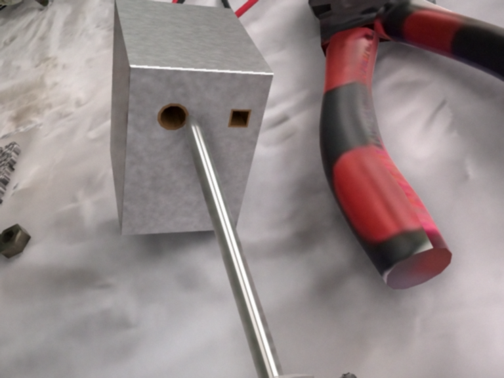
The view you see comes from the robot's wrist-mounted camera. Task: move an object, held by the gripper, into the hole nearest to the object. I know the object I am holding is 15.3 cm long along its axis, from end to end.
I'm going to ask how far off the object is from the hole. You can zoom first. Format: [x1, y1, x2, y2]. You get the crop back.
[120, 60, 240, 180]
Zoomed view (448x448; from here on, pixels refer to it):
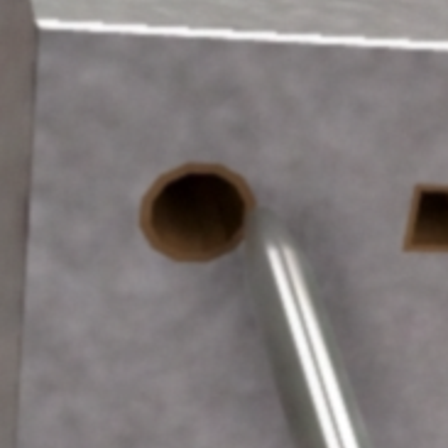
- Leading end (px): x=260, y=218
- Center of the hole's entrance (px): x=197, y=213
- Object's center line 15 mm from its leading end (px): x=305, y=363
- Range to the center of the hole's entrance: 14.5 cm
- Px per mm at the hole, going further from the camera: 11.3
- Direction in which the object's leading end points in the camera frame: [-0.28, -0.75, 0.59]
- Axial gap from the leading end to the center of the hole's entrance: 3 mm
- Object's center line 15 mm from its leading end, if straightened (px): x=301, y=335
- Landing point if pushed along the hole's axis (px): x=252, y=196
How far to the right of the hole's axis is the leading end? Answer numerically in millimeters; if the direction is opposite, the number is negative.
4
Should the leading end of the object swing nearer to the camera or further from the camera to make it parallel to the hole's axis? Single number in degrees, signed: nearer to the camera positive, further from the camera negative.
-9.8
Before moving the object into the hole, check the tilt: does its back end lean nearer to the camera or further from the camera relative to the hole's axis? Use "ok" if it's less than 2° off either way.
Further
